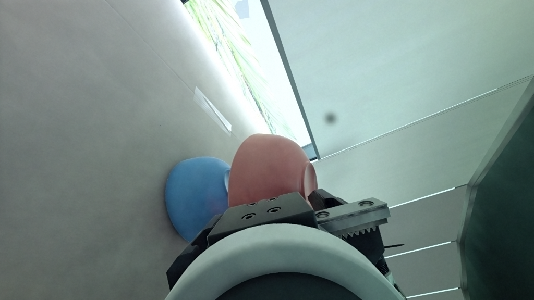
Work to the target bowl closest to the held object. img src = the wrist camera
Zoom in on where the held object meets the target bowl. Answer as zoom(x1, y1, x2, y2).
zoom(150, 110, 310, 270)
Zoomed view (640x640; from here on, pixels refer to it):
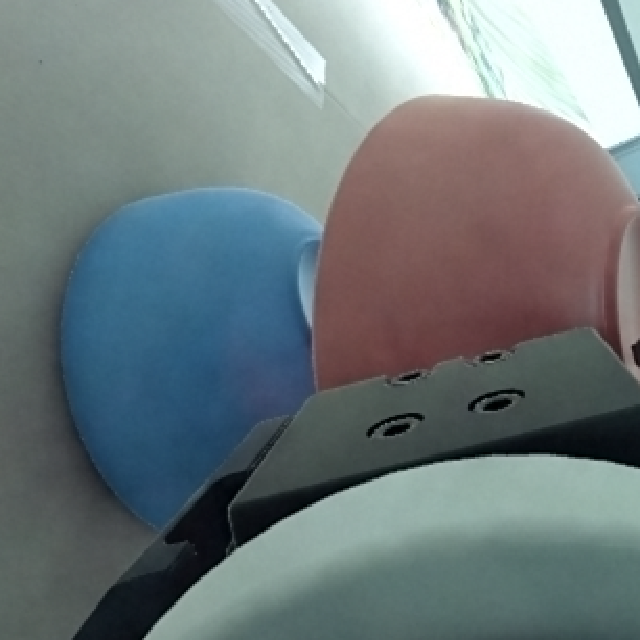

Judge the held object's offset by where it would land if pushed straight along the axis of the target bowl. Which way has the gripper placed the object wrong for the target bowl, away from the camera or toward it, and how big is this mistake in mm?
Toward the camera, 26.9 mm.

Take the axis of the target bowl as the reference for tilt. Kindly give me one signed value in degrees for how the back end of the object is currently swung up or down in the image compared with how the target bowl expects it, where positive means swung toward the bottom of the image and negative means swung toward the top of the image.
+17°

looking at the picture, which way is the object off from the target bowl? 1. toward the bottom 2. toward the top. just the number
1

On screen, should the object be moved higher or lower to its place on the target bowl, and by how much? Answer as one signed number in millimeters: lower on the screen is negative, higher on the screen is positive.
+15.9 mm

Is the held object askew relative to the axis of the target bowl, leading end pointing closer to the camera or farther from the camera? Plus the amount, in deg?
Farther, 16 deg

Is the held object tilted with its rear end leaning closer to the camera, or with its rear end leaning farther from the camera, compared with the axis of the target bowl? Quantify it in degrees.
Closer, 16 deg
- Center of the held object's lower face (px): x=462, y=305
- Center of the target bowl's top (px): x=339, y=303
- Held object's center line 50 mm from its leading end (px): x=618, y=306
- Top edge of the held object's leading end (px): x=437, y=94
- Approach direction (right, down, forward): [-0.89, 0.39, 0.22]
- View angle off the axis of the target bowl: 63 deg
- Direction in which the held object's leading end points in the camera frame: [-0.86, 0.11, 0.50]
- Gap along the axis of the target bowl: 53.2 mm
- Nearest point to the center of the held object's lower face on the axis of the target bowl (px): x=466, y=252
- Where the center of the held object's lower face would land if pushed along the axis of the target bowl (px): x=318, y=361
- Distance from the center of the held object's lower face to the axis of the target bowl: 31.2 mm
